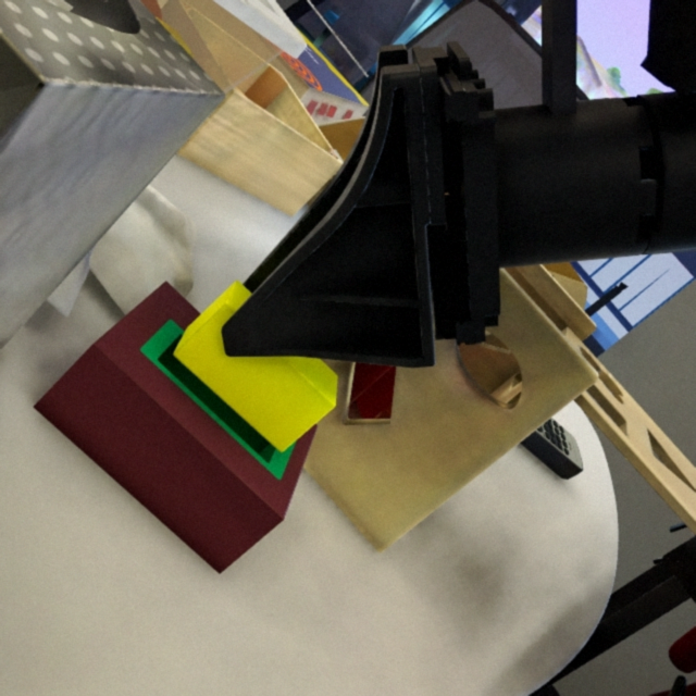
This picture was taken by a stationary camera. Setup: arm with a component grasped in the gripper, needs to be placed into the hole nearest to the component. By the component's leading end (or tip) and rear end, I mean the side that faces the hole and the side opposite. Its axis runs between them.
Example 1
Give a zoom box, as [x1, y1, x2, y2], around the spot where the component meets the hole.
[60, 260, 330, 530]
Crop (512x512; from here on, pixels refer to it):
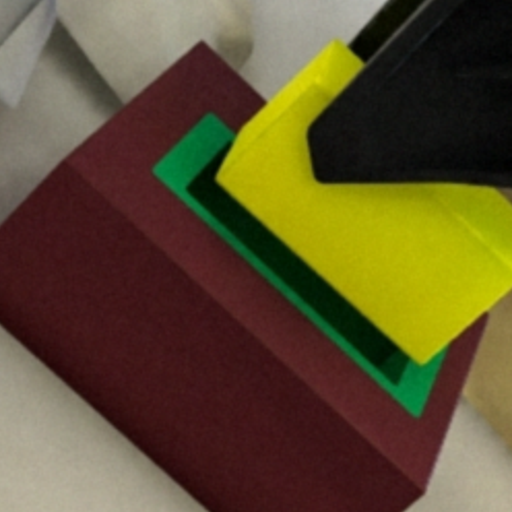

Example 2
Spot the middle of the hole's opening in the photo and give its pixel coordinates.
(310, 260)

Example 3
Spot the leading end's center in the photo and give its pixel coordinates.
(328, 247)

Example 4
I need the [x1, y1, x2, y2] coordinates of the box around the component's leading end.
[212, 129, 432, 368]

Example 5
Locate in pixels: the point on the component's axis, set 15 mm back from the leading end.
(377, 202)

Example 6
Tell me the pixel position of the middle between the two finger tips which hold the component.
(320, 123)

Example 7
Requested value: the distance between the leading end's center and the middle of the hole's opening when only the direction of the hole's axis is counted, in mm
5

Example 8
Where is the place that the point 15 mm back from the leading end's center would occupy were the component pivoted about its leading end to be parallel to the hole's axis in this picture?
(375, 202)

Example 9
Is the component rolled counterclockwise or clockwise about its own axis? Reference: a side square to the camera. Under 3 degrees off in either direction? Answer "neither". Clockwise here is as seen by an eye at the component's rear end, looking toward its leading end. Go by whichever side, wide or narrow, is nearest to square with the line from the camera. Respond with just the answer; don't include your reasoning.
Counterclockwise

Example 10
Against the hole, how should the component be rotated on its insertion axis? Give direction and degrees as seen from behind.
Clockwise 5°

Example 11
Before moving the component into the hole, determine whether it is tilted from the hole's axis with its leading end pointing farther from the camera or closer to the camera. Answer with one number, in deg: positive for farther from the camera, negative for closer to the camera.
-3
